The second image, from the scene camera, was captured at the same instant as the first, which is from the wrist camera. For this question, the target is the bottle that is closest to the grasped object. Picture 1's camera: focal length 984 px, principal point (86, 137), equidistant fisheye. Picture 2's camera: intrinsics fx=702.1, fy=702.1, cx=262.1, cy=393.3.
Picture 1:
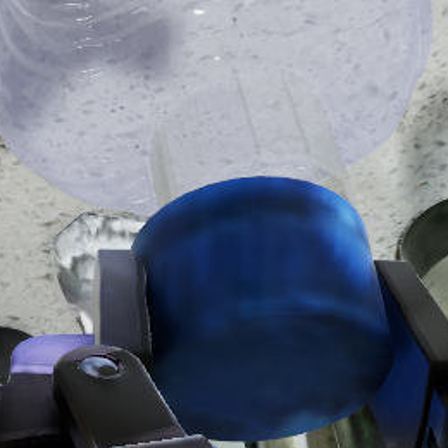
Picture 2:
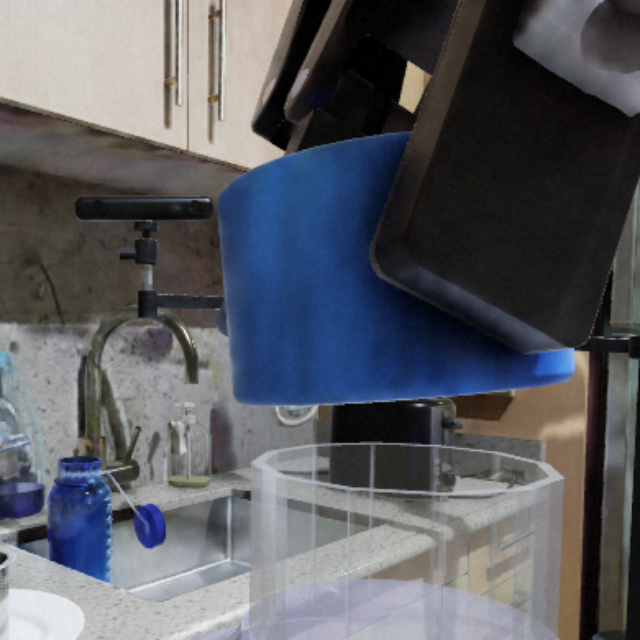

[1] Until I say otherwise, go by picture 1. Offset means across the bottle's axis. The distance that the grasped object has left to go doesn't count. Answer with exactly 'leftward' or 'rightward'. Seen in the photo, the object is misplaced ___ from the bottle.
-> leftward
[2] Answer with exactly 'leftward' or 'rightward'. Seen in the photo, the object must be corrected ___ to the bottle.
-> rightward
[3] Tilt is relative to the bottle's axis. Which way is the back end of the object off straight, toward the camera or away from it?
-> Away from the camera, by 3°.
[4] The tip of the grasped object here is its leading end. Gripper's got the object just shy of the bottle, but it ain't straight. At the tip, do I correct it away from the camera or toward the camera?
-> Away
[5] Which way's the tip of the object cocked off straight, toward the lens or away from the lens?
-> Toward
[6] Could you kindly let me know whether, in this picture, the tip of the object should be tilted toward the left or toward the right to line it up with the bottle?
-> The tip should be tilted toward the left.
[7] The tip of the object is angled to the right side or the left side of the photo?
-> It is angled to the right side.
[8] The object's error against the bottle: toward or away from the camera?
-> Toward
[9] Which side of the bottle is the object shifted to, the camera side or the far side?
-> The camera side, 3.9 mm.
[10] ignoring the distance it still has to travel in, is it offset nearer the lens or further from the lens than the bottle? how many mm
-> nearer the lens, 3.9 mm
